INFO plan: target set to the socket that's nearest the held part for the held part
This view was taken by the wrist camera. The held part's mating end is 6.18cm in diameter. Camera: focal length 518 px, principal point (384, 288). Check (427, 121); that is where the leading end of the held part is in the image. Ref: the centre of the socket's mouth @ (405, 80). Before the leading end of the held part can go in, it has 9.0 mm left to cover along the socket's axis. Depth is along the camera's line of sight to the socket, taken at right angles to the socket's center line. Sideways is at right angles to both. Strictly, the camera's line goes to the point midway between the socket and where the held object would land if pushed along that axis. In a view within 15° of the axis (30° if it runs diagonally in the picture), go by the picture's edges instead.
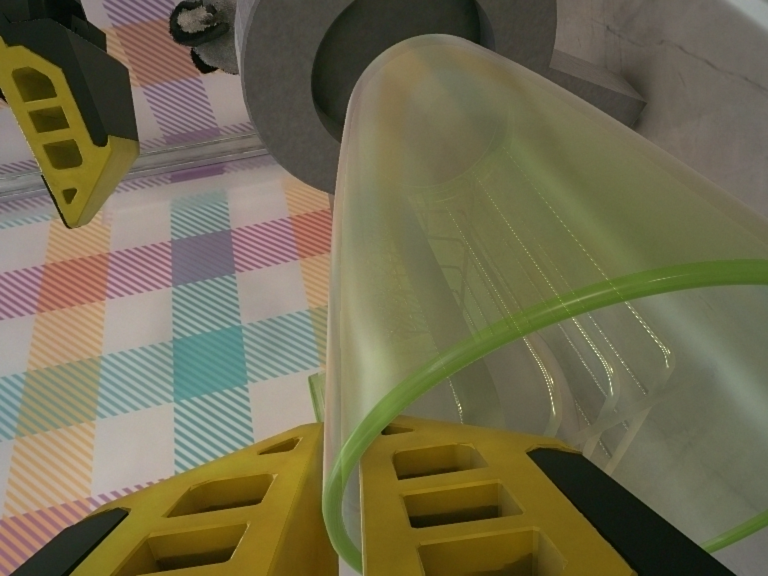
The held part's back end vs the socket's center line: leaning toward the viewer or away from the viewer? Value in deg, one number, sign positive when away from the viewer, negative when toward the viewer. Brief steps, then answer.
If it were straight, the held part would be seen about 39° from end-on
It's seen about 25° from end-on
Its back end leans 39 - 25 = 14° toward the viewer, so its leading end points away from the viewer
Final answer: -14
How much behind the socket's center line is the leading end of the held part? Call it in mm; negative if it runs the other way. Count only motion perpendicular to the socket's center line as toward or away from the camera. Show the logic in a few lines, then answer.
Leading end at (427, 121), socket at (405, 80)
Gap along the axis ≈ 9.0 mm
Pushed straight in, it lands at (420, 107)
Its miss has a component of 31.2 px away from the viewer
Scale that way ≈ 2.38 px/mm
Offset = 31.2 / 2.38 = 13.1 mm
Final answer: 13.1
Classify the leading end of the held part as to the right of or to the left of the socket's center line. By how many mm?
Right, 0.4 mm
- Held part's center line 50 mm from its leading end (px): (462, 191)
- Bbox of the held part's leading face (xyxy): [346, 33, 508, 194]
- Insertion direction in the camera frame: [-0.25, -0.77, 0.59]
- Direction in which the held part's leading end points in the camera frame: [-0.13, -0.64, 0.76]
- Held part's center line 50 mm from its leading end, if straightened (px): (478, 219)
